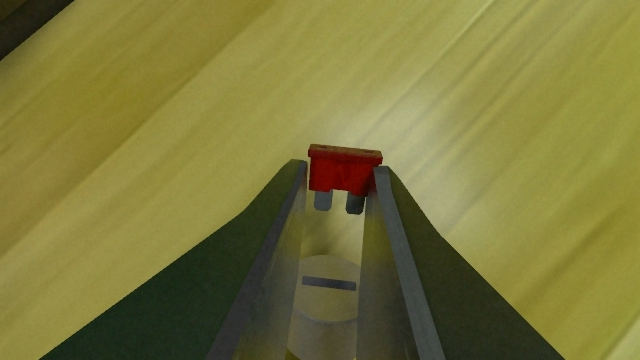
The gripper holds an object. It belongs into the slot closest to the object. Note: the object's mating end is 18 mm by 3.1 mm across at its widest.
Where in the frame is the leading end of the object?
(337, 212)
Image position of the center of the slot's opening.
(328, 283)
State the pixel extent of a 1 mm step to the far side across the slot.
2.0
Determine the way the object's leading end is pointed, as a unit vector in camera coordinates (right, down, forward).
[-0.08, 0.89, 0.44]
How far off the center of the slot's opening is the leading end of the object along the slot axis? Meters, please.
0.0318 m
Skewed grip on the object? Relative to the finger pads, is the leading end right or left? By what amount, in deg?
0 degrees
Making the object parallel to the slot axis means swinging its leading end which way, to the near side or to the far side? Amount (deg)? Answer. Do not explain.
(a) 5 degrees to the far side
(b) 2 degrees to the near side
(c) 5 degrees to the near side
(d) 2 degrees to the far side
c
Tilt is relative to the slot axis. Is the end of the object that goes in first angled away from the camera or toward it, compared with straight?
away
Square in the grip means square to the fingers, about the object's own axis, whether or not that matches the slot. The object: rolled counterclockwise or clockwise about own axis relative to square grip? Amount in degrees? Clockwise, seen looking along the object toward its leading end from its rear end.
0 degrees
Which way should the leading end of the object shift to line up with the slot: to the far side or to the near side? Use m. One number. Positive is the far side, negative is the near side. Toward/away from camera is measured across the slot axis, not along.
0.0061
